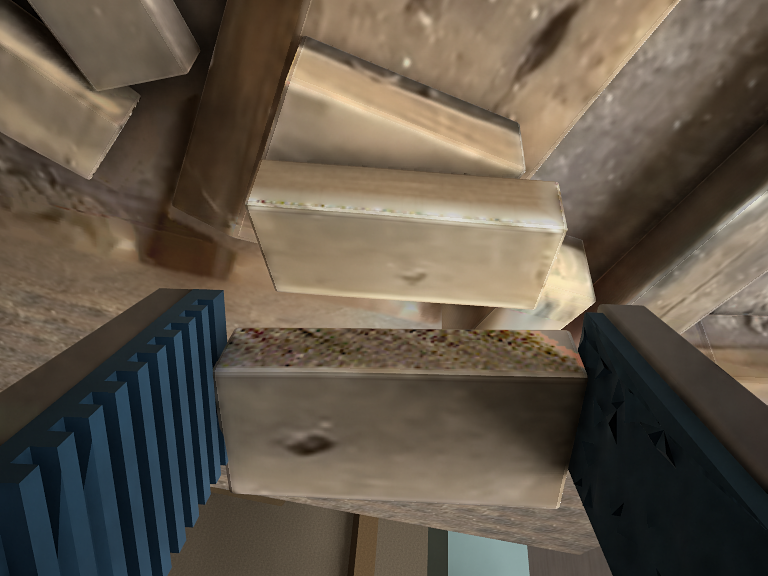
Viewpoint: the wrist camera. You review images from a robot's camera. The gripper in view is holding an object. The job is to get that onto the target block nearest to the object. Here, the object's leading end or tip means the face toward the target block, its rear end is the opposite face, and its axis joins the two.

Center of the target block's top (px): (402, 262)
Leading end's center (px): (394, 390)
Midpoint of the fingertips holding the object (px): (394, 380)
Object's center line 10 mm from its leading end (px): (390, 440)
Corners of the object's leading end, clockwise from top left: (226, 320), (570, 328), (547, 454), (250, 442)
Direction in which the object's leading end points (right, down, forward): [0.07, -0.51, 0.86]
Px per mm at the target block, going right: 5.6
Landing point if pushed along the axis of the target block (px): (403, 260)
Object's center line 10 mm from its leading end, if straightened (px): (390, 454)

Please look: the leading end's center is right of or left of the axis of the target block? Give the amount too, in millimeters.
Right, 0.2 mm

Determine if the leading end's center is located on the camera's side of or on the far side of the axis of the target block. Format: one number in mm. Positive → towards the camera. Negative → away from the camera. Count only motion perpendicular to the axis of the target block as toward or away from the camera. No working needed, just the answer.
0.6

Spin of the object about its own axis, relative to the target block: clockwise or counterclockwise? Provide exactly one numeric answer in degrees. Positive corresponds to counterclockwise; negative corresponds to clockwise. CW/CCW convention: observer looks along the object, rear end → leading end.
3

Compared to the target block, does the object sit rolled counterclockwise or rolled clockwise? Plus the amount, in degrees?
Counterclockwise, 3°

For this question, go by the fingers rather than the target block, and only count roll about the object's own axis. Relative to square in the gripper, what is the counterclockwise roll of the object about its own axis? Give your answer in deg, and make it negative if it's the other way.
2

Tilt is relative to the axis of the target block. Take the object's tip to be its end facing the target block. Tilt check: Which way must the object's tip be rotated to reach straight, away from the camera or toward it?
The tip must be rotated 19° toward the camera.

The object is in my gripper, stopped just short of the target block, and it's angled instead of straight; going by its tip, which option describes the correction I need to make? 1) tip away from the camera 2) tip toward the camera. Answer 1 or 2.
2

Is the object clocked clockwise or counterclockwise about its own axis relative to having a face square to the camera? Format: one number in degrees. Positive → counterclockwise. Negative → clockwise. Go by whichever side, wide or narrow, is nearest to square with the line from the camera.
4
